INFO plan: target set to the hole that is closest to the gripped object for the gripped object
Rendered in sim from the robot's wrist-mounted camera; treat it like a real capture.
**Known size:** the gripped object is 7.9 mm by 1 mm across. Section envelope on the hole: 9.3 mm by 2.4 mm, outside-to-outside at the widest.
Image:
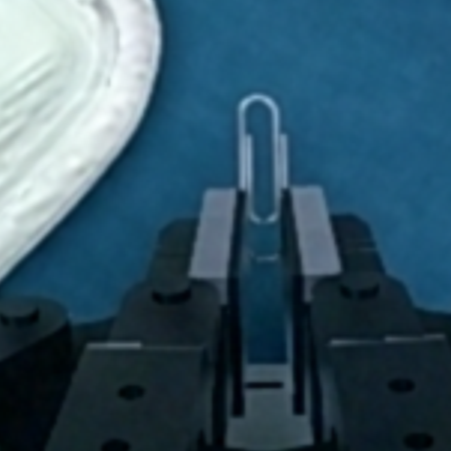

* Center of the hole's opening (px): (258, 385)
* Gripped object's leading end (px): (265, 262)
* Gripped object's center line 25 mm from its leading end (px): (261, 116)
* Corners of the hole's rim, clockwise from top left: (234, 382), (283, 381), (284, 388), (233, 389)
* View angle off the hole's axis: 60°
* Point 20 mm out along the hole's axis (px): (256, 288)
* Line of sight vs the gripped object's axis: 79°
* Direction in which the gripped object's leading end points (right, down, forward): [0.03, 1.00, -0.02]
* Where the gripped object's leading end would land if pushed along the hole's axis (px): (268, 397)

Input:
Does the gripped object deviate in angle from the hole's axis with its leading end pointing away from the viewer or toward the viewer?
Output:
Toward

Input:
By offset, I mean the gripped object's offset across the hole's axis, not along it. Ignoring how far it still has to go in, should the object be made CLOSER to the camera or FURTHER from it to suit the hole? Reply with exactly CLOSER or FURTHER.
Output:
FURTHER

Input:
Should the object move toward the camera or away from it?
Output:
away

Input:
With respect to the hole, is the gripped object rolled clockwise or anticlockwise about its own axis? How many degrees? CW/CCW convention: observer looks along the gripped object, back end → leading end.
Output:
Unclear from this view: somewhere between 11° clockwise and 19° anticlockwise. A closer look or another angle would help.

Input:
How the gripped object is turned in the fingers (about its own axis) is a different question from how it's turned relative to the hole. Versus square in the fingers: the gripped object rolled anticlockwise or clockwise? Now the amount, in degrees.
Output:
Unclear from this view: probably between 25° clockwise and 6° anticlockwise. A closer look or another angle would help.
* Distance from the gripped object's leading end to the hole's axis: 4.8 mm
